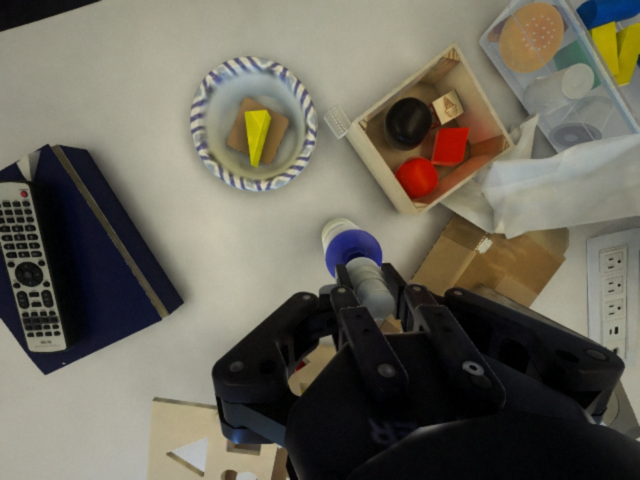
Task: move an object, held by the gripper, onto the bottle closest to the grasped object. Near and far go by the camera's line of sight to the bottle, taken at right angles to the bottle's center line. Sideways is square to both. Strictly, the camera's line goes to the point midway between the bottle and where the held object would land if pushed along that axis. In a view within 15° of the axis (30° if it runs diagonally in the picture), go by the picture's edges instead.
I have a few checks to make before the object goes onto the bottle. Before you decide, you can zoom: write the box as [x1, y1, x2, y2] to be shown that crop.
[320, 210, 420, 310]
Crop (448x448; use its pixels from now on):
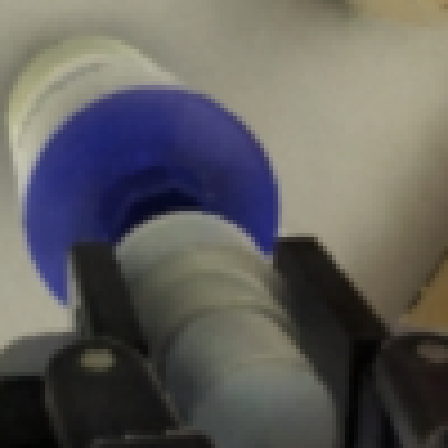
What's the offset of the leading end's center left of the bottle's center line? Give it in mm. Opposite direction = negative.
2.2
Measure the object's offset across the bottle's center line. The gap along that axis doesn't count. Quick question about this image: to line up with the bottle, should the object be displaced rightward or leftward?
It should be displaced rightward.
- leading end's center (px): [184, 294]
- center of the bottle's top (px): [167, 240]
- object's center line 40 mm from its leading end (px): [245, 398]
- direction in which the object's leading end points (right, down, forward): [-0.02, -0.18, 0.98]
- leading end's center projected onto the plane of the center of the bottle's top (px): [161, 254]
